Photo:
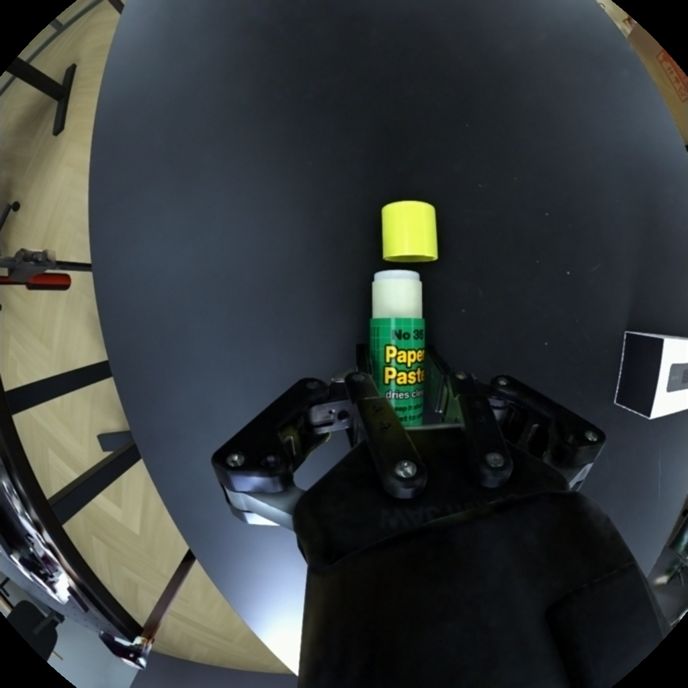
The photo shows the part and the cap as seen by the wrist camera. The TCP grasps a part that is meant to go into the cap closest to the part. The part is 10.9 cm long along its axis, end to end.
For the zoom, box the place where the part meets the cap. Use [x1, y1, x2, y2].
[280, 210, 530, 460]
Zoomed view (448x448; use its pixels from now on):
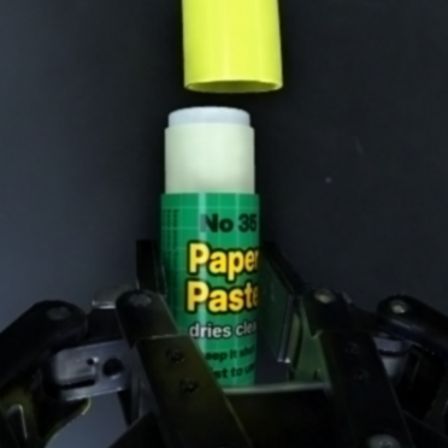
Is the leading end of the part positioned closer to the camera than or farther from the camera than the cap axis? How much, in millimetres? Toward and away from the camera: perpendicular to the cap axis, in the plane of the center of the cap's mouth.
Unclear from this view: probably between 7.0 mm closer and 4.0 mm farther. A closer look or another angle would help.
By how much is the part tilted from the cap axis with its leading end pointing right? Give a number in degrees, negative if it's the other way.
0
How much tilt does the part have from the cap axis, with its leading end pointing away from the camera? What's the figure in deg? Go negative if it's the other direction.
5
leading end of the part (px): (209, 114)
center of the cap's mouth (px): (233, 86)
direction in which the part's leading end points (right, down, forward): [0.00, -1.00, -0.05]
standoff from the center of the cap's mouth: 8.7 mm
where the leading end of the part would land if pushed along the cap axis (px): (208, 86)
